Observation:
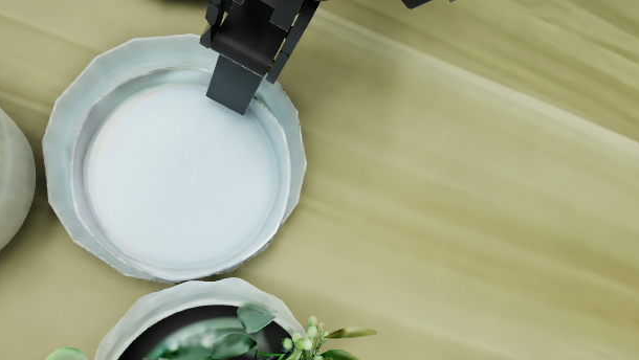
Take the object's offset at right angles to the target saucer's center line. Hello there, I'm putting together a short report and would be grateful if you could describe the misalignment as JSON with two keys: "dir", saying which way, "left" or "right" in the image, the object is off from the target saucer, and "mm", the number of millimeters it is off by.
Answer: {"dir": "right", "mm": 2.2}

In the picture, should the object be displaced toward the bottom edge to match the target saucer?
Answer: No
